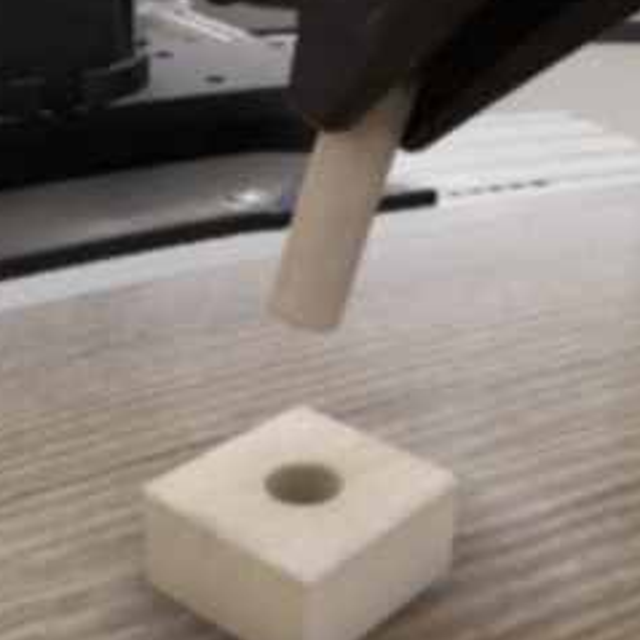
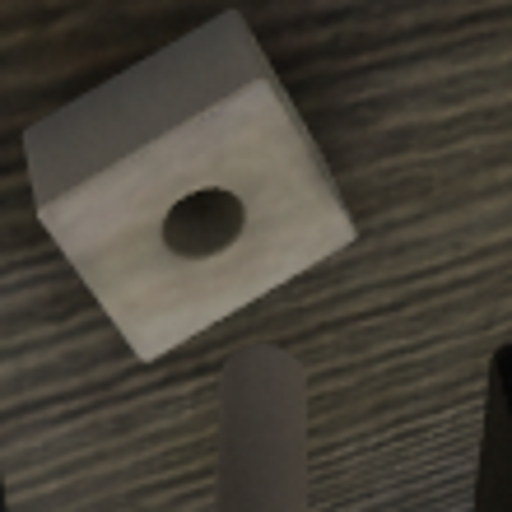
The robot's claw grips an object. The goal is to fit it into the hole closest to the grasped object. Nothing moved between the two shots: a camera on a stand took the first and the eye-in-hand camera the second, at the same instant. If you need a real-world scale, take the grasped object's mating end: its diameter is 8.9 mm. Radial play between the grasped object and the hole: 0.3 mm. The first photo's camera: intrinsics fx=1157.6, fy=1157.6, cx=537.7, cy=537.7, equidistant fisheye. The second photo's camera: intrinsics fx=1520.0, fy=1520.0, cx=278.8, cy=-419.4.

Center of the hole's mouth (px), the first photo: (303, 481)
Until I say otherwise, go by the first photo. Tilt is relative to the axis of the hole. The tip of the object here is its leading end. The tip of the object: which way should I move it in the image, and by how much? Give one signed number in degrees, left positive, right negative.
-15°
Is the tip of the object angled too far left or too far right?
Too far left
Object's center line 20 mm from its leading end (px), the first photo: (355, 155)
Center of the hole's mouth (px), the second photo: (204, 225)
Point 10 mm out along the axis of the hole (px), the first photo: (304, 411)
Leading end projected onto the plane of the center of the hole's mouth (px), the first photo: (298, 483)
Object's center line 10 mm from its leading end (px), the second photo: (261, 456)
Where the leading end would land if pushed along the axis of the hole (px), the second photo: (211, 222)
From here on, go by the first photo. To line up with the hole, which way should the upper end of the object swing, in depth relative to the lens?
Toward the lens
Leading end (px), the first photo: (302, 318)
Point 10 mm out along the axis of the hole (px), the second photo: (225, 288)
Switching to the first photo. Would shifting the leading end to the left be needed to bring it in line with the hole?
No
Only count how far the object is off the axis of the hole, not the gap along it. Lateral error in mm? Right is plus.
-0.7 mm
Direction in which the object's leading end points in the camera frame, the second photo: [0.01, -0.33, 0.94]
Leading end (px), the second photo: (263, 373)
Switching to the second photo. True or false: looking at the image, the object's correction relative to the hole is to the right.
False
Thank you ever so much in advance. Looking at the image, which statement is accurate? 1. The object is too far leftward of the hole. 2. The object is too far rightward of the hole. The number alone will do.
2
